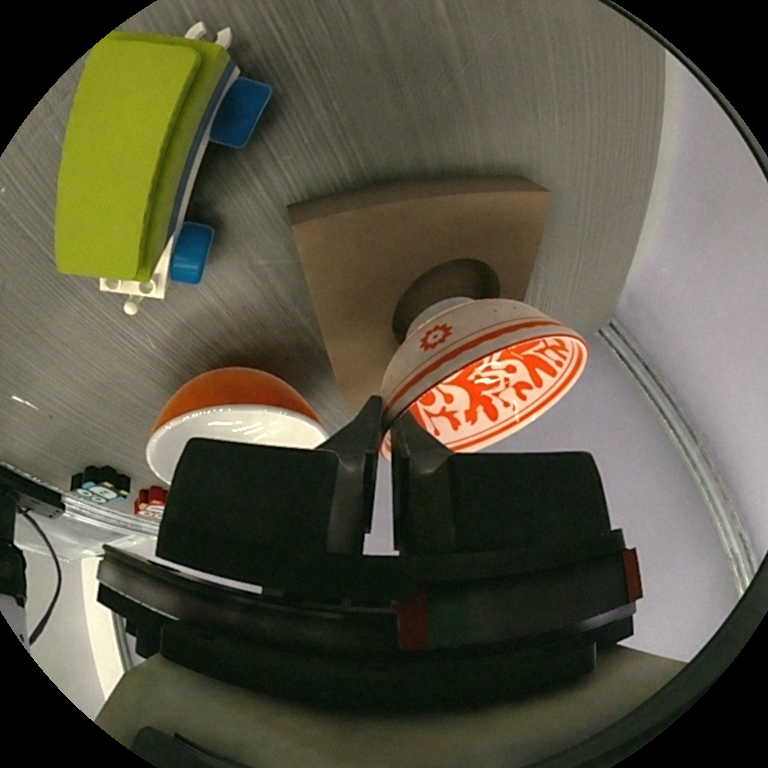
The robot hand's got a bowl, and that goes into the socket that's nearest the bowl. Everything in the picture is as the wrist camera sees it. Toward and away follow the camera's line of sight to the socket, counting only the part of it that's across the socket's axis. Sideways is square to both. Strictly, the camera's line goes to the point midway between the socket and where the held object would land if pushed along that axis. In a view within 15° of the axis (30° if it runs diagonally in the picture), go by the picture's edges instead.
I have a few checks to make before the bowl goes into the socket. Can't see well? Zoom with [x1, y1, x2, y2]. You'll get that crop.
[290, 250, 550, 510]
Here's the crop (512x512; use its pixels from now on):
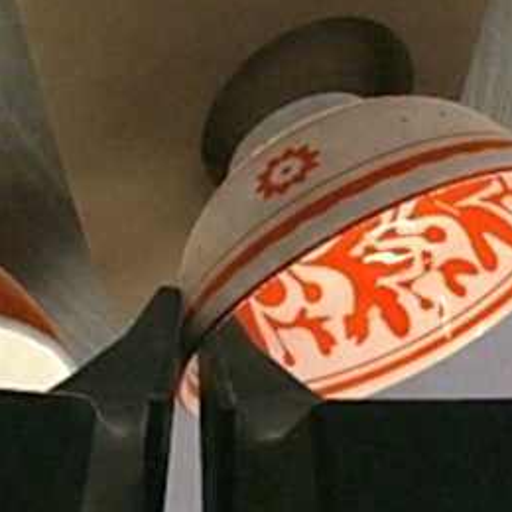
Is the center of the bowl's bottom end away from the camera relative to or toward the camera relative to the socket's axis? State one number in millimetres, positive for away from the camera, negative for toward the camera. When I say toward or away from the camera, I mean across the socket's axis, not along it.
4.7
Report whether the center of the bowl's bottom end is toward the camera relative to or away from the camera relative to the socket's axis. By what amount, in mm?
4.7 mm away
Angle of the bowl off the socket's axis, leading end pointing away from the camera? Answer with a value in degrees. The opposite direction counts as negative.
-1
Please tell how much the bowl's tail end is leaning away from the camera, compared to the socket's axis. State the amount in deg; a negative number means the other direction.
1
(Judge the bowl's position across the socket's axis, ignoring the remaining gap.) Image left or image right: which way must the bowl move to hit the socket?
Image right
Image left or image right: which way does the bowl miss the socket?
Image left
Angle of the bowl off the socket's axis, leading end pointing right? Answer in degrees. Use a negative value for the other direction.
4
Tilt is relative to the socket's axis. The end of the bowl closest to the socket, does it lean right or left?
It leans right.
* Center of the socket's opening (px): (314, 120)
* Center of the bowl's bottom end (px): (306, 156)
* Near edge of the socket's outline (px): (262, 46)
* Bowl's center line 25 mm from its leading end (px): (341, 220)
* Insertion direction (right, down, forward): [-0.33, -0.76, 0.56]
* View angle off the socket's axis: 50°
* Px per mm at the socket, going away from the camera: 2.2
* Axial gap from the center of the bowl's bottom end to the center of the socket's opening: 5.5 mm
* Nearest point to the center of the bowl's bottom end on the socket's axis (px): (322, 132)
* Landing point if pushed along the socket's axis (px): (298, 144)
